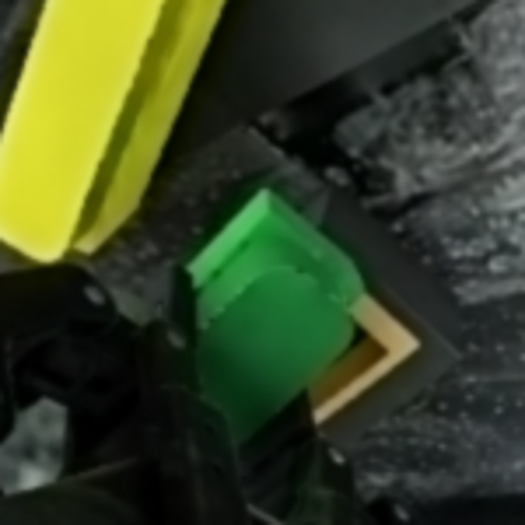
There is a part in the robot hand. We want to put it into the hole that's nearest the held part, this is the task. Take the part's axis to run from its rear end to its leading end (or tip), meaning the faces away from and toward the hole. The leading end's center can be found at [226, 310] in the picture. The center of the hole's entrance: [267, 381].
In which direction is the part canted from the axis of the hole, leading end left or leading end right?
Left

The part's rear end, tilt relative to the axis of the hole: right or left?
Right

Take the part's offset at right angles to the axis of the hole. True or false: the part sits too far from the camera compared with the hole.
False

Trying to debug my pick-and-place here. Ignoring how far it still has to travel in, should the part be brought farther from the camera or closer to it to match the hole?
Farther

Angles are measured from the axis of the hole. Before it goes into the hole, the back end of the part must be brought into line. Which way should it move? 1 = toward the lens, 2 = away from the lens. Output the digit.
2

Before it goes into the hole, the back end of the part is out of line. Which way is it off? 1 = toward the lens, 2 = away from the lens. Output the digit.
1
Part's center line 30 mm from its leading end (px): [229, 369]
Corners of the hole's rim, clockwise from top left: [156, 402], [306, 275], [390, 352], [234, 468]
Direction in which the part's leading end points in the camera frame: [0.01, -0.16, 0.99]
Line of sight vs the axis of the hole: 35°
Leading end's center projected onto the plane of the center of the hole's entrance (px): [234, 295]
